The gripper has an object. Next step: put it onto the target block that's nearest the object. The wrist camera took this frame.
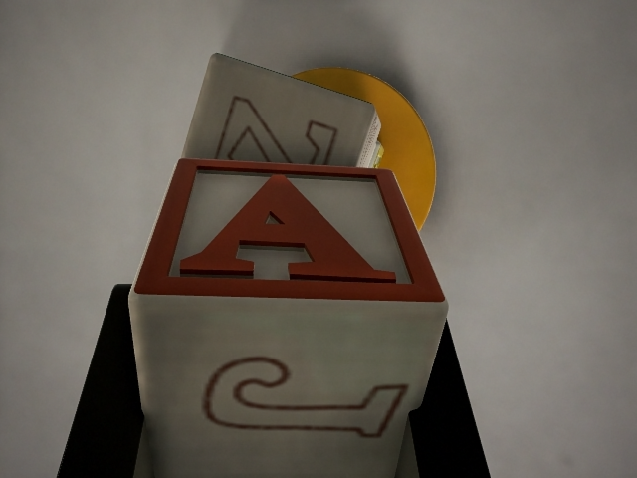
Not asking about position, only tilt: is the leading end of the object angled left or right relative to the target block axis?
left
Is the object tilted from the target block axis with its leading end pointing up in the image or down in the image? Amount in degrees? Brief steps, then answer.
Leading end at (281, 251)
30 mm back along its center line: (285, 410)
If it were straight, that would be at (215, 291)
The difference has a component of 127.7 px down in the image
At about 9.49 px/mm, that's 127.7 / 9.49 = 13.5 mm
Its tail end leans asin(13.5 / 30) = 27° that way, so its leading end points up in the image
So: up, 27 degrees
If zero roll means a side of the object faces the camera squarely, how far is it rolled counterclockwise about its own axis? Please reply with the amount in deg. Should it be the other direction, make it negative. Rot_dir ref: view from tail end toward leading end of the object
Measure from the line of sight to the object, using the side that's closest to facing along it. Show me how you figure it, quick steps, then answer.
Across its leading end, its midline runs from (180, 247) to (378, 254)
Square to the camera, that would run from (181, 253) to (379, 249)
So it's rolled about 4° clockwise
So: -4
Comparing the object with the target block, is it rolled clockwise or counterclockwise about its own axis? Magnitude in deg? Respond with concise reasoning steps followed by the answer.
Across its leading end, its midline runs from (180, 247) to (378, 254)
Matched to the target block, that would run from (182, 229) to (373, 271)
So it's rolled about 12° counterclockwise
So: counterclockwise, 12 degrees
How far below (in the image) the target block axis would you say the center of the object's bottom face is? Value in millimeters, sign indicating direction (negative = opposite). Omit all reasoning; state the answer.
+13.7
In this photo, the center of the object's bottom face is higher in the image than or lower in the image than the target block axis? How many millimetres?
lower, 13.7 mm
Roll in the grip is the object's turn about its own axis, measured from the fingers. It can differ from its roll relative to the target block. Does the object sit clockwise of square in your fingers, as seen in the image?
Yes
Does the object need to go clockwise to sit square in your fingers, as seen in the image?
No
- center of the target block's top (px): (264, 162)
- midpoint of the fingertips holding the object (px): (279, 325)
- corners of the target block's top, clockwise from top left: (209, 48), (377, 103), (318, 275), (160, 217)
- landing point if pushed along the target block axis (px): (295, 242)
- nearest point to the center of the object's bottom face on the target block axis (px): (246, 160)
